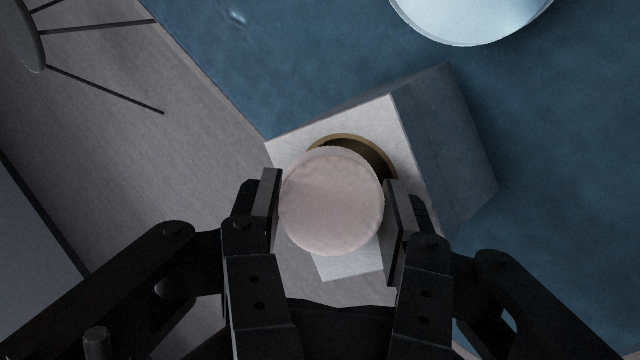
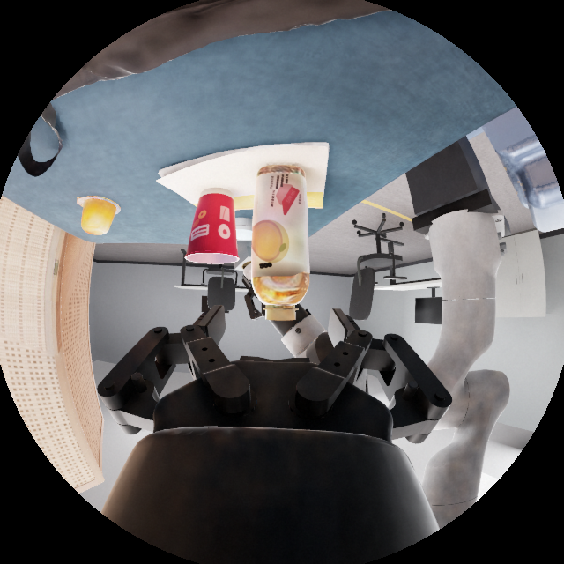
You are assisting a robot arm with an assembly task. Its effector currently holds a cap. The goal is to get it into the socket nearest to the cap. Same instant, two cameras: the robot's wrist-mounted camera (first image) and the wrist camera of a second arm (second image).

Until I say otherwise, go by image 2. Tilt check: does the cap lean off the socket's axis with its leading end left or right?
left
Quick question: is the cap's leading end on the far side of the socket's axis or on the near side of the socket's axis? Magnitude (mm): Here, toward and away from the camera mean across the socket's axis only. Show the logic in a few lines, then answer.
Image 2: leading end at [250, 269], socket at [250, 265]
Image 1: leading end at [329, 193], socket at [346, 186]
Let g be the gap along the axis, d the offset away from image 2's camera, and s the offset to the right in image 2
s ≈ -3.0 mm
In image 2 it looks 8.9 mm out along the axis: 0.86 g + 0.52 d = 8.9
In image 1 it looks 6.6 mm out along the axis: 0.45 g + 0.84 d - 0.31 s = 6.6
Solving: g = 9.3 mm, d = 1.8 mm
Answer: 1.8 mm to the far side
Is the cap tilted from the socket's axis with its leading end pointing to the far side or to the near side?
far side
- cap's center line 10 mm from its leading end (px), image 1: [330, 202]
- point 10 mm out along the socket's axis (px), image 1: [337, 194]
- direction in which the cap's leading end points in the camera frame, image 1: [-0.01, -0.27, 0.96]
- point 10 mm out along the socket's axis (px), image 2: [251, 269]
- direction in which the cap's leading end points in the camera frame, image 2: [-0.57, -0.65, 0.50]
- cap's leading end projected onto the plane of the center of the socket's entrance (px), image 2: [249, 266]
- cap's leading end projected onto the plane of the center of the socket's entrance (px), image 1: [338, 186]
